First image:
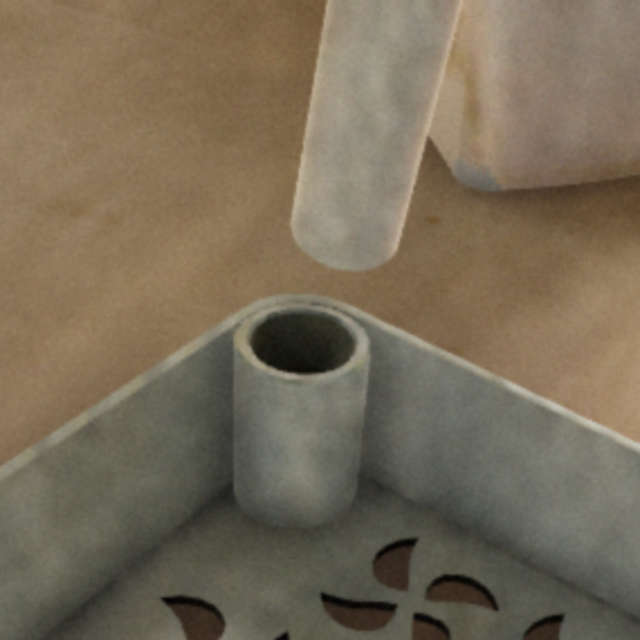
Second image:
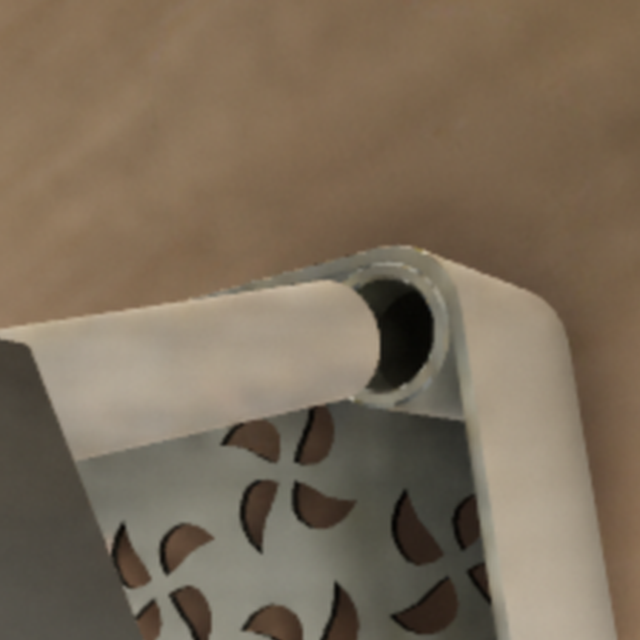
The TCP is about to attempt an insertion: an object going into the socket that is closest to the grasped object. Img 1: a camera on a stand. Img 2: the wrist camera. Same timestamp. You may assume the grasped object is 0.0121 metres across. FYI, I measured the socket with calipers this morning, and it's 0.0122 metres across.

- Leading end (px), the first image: (345, 233)
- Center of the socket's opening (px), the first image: (303, 340)
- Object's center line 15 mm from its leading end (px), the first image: (366, 132)
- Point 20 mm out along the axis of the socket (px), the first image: (310, 197)
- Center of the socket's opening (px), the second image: (381, 334)
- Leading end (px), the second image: (331, 340)
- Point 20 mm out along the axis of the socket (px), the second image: (279, 312)
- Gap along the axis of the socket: 0.0153 m
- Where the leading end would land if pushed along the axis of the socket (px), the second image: (407, 355)
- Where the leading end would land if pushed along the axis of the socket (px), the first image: (337, 339)
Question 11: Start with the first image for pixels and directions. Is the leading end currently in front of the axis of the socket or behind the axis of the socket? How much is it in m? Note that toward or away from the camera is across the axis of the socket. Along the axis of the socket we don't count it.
0.0007 m behind
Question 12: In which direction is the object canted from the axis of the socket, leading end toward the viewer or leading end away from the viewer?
Away
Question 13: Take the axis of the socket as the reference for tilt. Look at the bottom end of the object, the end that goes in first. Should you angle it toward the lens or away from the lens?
toward
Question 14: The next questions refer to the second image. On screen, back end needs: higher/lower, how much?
Higher, 13°
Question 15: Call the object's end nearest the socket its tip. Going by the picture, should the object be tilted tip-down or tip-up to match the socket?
tip-down
